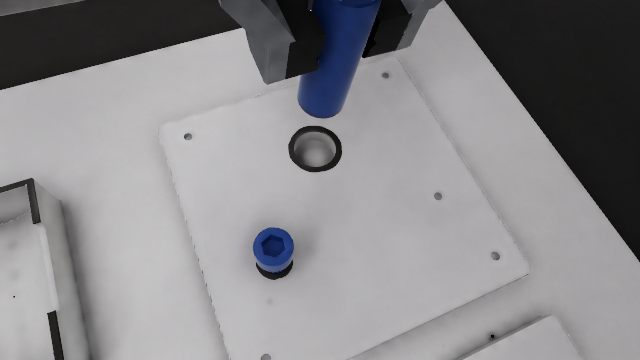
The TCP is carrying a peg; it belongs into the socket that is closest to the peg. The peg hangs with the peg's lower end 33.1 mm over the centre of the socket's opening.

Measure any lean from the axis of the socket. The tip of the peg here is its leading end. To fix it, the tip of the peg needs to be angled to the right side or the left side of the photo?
It needs to be angled to the right side.
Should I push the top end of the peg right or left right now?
Left
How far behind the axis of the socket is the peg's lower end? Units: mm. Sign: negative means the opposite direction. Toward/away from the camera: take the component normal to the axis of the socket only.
0.2
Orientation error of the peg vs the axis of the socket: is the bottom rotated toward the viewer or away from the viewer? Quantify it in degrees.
away, 3.0 deg
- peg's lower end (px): x=320, y=98
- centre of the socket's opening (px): x=315, y=148
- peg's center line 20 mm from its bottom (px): x=330, y=61
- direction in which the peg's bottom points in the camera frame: [-0.14, 0.38, 0.91]
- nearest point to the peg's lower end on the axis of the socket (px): x=320, y=99
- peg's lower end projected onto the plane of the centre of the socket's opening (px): x=315, y=147
